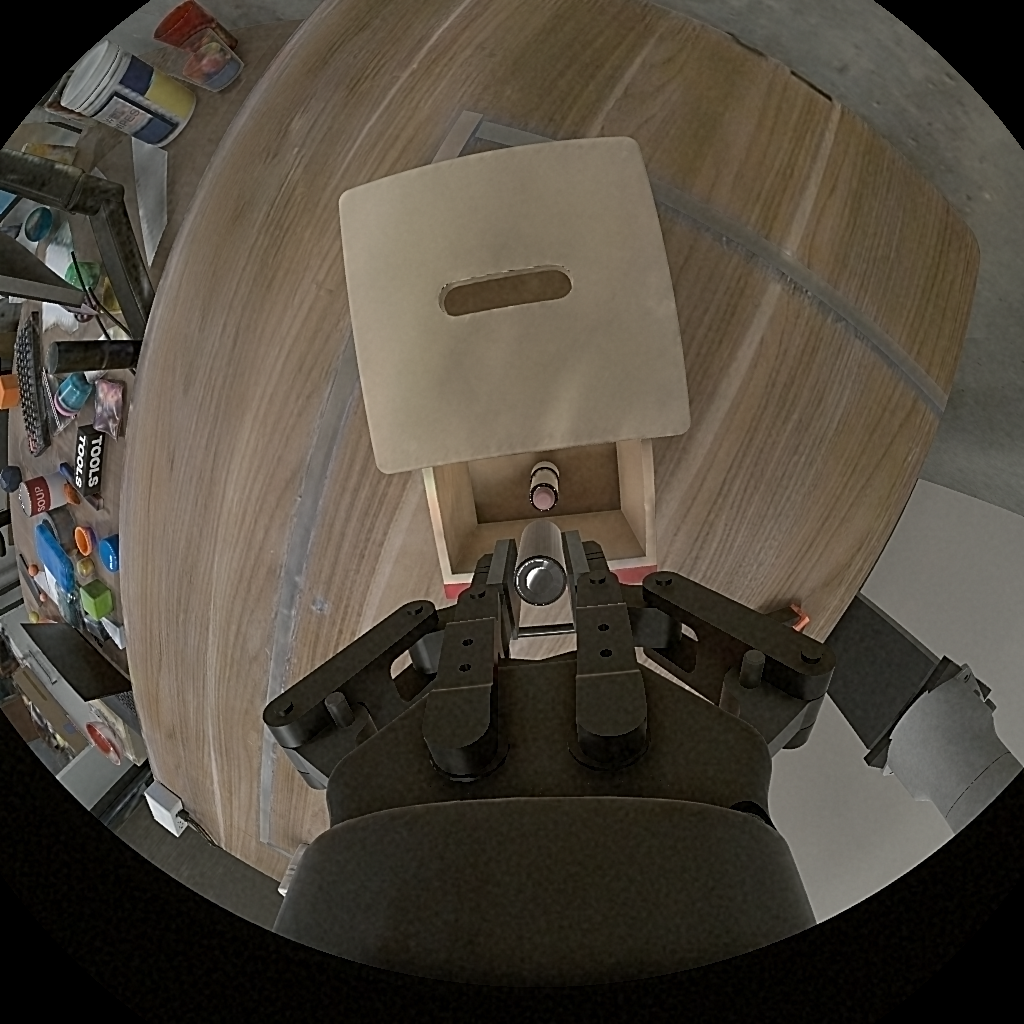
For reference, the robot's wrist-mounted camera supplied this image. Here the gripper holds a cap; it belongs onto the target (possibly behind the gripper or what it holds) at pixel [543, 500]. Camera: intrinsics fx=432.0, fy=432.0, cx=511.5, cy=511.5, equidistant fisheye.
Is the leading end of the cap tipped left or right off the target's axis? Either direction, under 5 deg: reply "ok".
ok
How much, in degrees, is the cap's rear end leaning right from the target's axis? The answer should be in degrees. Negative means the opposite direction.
1
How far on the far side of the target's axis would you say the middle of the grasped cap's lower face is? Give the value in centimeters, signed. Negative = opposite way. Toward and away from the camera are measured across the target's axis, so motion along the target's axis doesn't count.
0.95
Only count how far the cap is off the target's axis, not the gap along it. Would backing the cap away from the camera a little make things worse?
Yes
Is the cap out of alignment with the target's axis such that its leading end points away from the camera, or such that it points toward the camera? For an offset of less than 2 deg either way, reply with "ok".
away
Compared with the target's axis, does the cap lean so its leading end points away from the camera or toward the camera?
away
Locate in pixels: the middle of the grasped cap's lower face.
(541, 539)
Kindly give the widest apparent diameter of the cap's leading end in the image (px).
41
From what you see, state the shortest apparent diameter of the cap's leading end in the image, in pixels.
39
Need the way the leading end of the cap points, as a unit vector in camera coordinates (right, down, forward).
[0.07, -0.19, 0.98]
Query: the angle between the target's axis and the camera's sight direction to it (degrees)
14
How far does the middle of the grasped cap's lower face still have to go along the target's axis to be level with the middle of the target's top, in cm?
Can't tell exactly from nearly end-on: probably 2.80 to 5.20 cm. A side view would help.
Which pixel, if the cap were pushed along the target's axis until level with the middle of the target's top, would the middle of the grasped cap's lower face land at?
(543, 517)
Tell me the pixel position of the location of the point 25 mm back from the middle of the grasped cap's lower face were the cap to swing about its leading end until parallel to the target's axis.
(539, 560)
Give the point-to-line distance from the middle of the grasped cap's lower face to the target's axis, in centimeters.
0.95
